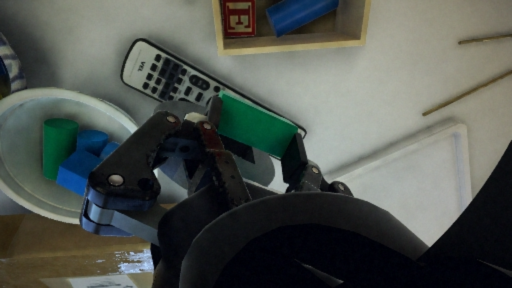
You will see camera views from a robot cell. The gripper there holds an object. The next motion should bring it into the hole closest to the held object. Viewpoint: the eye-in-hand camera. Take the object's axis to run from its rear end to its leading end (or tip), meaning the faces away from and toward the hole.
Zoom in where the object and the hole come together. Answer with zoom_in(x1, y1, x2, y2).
zoom_in(170, 80, 340, 250)
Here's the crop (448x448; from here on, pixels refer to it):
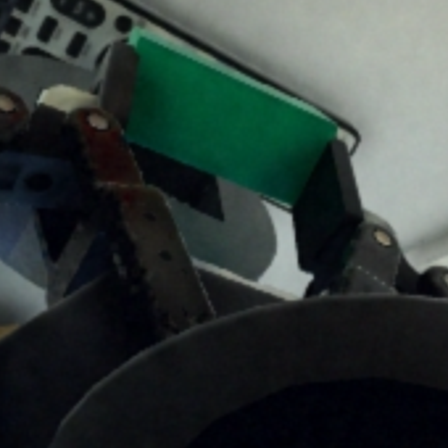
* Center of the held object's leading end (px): [196, 158]
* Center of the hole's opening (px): [131, 154]
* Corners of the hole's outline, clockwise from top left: [40, 87], [216, 175], [225, 223], [26, 128]
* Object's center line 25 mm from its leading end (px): [233, 80]
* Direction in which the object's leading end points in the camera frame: [-0.43, 0.88, 0.21]
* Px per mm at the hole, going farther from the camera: 1.3
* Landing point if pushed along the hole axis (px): [173, 193]
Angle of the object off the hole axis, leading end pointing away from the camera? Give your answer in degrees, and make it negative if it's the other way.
-9
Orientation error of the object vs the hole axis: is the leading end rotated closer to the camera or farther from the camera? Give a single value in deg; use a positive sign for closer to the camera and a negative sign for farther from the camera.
9
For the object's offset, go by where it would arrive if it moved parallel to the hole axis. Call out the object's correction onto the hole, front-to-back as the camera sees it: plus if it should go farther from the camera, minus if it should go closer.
+7.7 mm
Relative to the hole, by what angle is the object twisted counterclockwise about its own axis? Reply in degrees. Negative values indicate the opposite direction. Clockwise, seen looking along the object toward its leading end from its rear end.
-1
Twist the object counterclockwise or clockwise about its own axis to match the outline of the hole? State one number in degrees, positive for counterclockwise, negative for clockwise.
1
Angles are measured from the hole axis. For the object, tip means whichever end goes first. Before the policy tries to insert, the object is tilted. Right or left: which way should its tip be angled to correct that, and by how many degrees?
Left, 8 degrees
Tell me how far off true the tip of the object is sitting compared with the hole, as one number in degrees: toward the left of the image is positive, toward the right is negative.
-8°
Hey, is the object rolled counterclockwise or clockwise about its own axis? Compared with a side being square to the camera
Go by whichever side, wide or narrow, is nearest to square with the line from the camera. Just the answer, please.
Counterclockwise
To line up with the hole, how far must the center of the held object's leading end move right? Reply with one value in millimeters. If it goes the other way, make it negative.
-16.7
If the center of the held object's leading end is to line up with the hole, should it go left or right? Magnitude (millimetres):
Left, 16.7 mm
